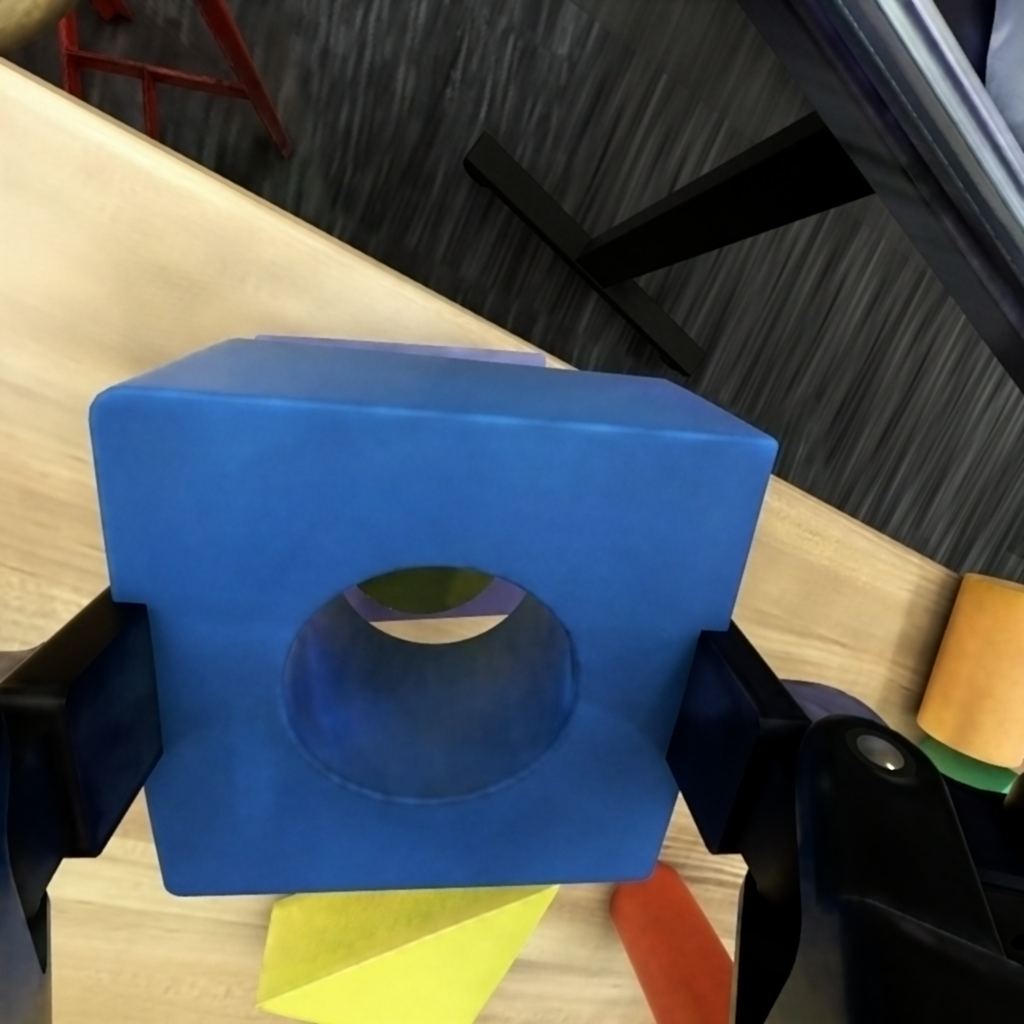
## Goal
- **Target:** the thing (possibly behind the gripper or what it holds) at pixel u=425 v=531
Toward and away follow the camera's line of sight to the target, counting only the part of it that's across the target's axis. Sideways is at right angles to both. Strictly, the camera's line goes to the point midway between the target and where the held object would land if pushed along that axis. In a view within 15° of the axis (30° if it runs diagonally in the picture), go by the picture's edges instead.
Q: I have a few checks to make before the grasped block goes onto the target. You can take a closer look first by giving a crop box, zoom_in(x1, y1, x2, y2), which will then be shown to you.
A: zoom_in(230, 220, 830, 820)
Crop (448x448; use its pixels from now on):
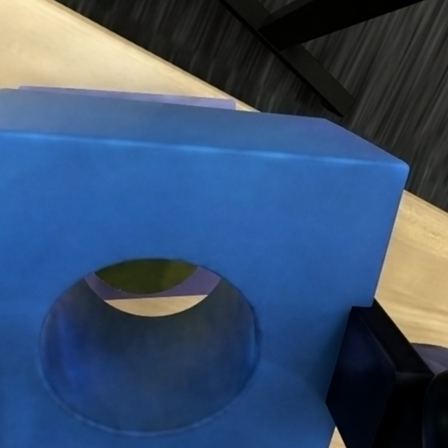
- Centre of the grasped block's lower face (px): (156, 254)
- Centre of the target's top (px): (146, 232)
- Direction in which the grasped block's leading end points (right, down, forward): [-0.11, -0.39, 0.91]
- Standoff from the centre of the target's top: 14.3 mm
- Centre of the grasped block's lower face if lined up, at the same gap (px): (152, 246)
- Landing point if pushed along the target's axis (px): (149, 239)
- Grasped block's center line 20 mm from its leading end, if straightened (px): (169, 282)
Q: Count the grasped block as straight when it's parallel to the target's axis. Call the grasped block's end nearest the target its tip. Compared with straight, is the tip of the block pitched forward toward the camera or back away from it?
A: The tip is pitched forward toward the camera.
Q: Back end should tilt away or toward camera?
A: toward
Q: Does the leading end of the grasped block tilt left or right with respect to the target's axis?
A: Right
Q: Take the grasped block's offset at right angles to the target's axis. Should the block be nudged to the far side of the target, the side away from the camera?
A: No
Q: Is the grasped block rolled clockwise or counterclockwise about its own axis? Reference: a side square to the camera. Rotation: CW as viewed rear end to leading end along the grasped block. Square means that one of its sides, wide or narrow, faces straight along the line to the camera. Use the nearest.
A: Clockwise
